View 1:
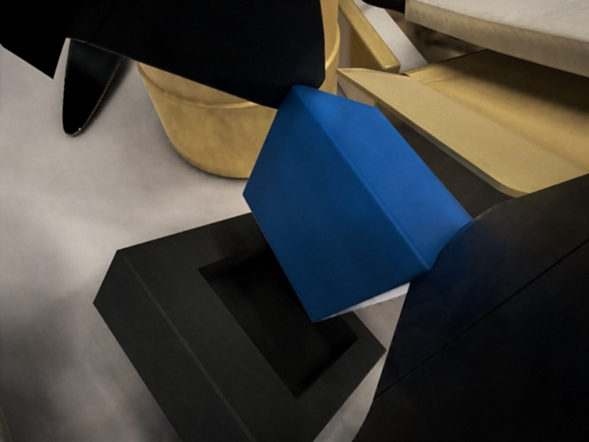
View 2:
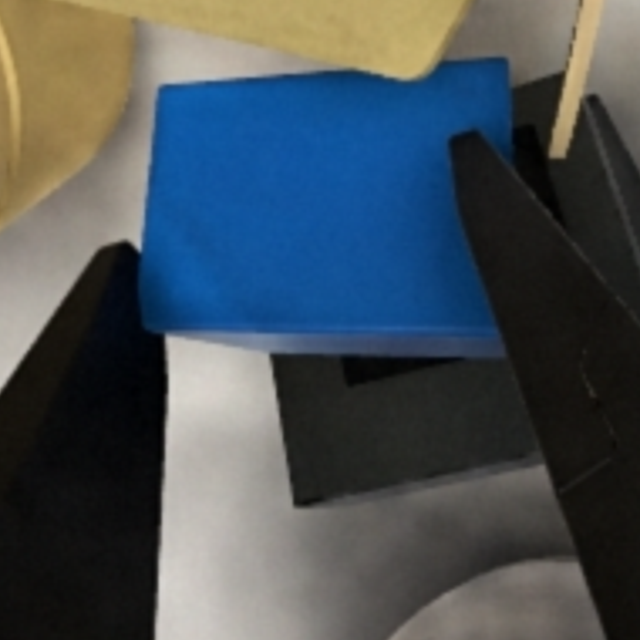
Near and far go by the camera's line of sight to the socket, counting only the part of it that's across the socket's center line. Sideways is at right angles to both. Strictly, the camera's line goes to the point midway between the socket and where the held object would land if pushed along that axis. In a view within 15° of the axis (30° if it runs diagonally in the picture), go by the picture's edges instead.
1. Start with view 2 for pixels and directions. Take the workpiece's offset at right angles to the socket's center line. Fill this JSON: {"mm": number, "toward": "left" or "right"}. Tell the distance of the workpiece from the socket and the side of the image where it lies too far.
{"mm": 2.4, "toward": "left"}
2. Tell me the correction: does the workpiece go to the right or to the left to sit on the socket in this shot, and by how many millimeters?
To the right, 2.4 millimeters
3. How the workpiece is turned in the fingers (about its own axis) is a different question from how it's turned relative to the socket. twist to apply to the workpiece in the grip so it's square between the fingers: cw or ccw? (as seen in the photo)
ccw
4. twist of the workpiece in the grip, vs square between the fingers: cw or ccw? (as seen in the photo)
cw
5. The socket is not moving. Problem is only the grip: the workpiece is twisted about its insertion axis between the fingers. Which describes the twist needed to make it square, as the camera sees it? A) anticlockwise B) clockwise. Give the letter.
A
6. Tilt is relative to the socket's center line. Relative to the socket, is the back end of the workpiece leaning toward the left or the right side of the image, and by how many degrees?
Toward the right side, 2 degrees
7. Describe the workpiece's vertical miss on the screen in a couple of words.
Too far down
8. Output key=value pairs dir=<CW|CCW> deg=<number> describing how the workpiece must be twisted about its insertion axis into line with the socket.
dir=CCW deg=14
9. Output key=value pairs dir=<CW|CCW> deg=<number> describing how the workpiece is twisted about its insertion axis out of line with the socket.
dir=CW deg=14
